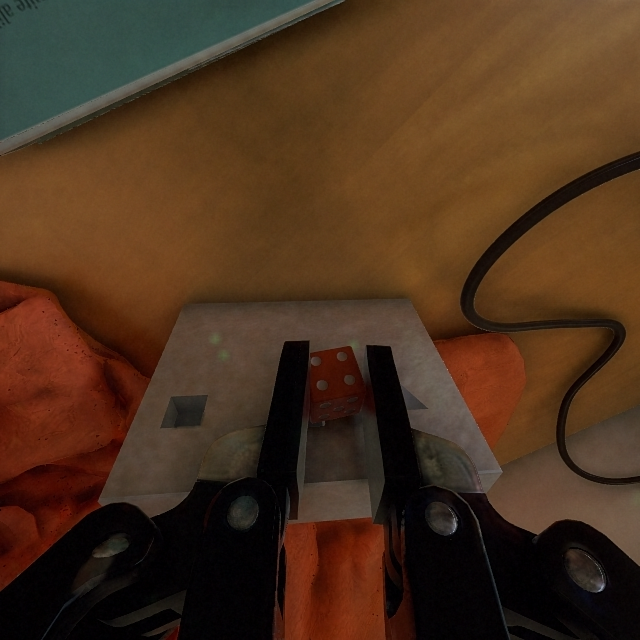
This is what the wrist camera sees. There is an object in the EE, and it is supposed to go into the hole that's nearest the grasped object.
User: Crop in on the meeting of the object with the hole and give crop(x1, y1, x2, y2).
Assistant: crop(230, 300, 430, 500)
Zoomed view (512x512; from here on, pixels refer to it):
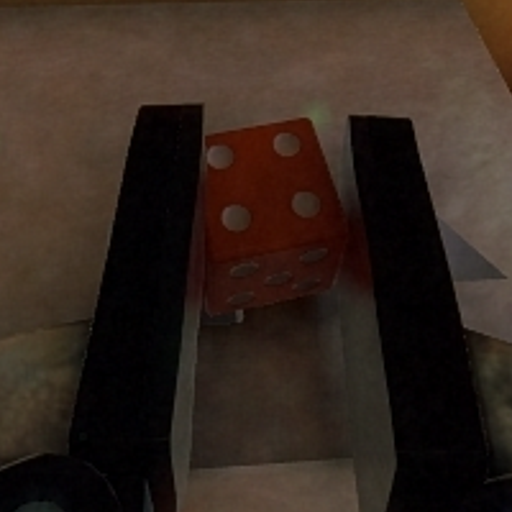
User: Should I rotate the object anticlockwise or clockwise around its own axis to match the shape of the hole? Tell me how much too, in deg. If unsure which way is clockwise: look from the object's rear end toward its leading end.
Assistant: clockwise, 9°
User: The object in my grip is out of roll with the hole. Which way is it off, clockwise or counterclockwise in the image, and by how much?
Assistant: Counterclockwise, by 9°.
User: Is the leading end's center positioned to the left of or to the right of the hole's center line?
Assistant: right
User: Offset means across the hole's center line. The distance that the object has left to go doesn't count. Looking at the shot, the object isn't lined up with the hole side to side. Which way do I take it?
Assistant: Left
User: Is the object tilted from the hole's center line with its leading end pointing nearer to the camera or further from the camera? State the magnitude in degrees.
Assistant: further, 13°
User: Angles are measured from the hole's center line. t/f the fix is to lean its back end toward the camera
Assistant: false
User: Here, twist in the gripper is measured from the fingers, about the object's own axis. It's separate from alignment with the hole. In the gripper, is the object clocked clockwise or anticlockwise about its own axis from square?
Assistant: anticlockwise
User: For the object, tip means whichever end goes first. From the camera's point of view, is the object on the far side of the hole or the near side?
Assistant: The near side
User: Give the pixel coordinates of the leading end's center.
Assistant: [255, 245]
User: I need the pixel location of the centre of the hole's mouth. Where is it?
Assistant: [172, 268]
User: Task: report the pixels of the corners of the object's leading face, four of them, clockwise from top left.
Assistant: [182, 202], [298, 180], [334, 291], [207, 319]
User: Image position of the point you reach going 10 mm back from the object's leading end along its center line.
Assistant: [260, 204]
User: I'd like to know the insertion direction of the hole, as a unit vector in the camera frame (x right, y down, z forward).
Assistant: [-0.03, 0.79, 0.62]
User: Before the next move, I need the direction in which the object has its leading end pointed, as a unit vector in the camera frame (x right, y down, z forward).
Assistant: [-0.03, 0.63, 0.78]
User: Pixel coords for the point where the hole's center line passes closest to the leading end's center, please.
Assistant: [171, 234]
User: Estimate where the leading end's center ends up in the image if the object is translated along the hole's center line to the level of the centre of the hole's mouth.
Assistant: [253, 279]
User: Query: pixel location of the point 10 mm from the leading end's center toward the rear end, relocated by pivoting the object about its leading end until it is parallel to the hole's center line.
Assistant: [260, 187]
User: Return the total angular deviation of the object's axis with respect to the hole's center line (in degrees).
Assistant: 13°
